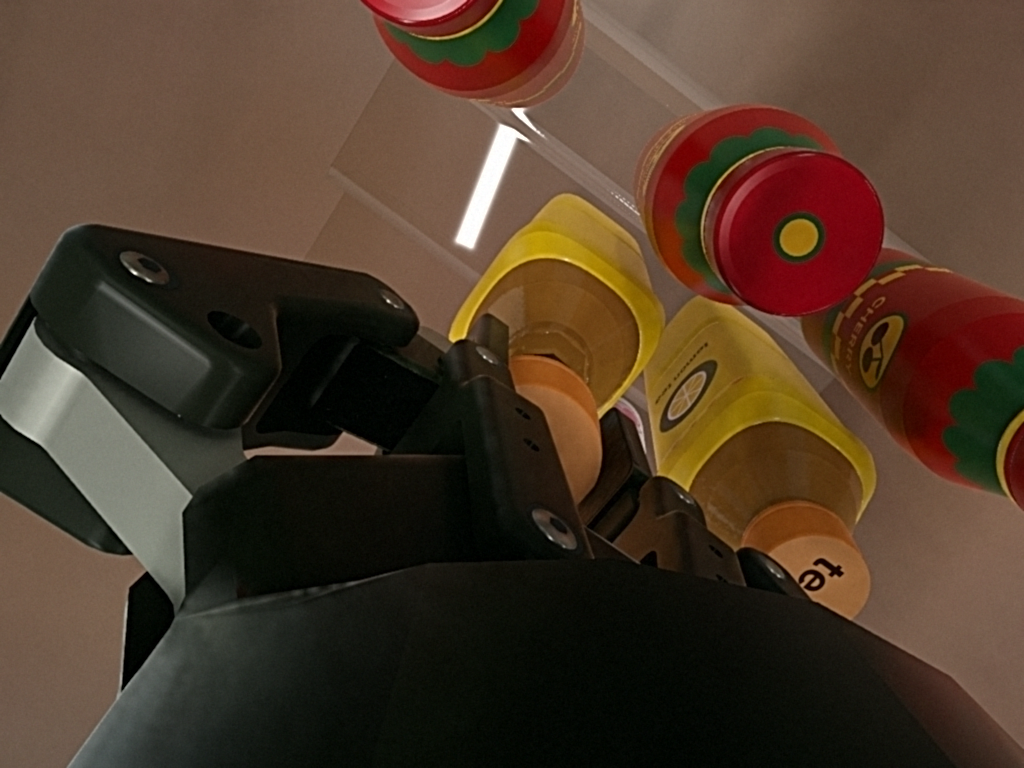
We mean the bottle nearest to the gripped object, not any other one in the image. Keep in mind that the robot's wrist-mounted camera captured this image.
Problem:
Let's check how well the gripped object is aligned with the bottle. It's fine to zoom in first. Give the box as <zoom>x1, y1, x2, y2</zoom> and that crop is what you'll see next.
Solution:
<zoom>440, 300, 680, 540</zoom>
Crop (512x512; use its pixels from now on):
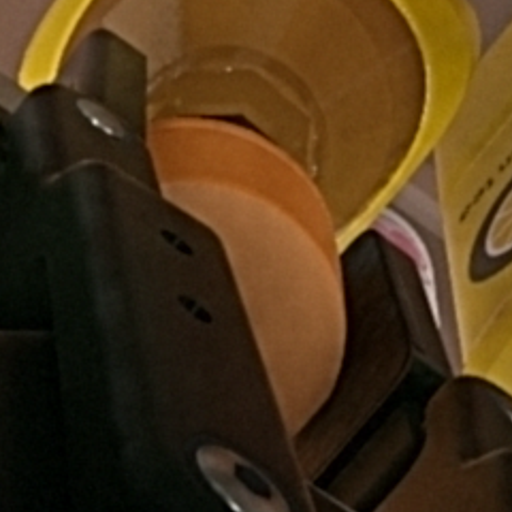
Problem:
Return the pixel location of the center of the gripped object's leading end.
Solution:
(187, 256)
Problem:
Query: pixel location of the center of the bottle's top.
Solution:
(211, 197)
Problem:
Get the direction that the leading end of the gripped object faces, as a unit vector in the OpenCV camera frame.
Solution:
[0.04, -0.31, 0.95]
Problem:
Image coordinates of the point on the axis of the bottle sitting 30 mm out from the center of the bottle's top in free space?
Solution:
(187, 287)
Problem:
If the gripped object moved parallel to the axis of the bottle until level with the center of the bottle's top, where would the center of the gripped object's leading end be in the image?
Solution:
(211, 169)
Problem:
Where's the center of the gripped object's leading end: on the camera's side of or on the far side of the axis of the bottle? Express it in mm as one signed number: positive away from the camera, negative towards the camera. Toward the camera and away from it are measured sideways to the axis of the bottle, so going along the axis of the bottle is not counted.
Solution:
-4
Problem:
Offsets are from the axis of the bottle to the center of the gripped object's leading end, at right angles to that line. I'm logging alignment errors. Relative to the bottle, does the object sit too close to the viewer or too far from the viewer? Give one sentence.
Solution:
It sits too close to the viewer.
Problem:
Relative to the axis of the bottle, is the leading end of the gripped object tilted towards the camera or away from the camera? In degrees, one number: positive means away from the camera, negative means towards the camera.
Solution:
1
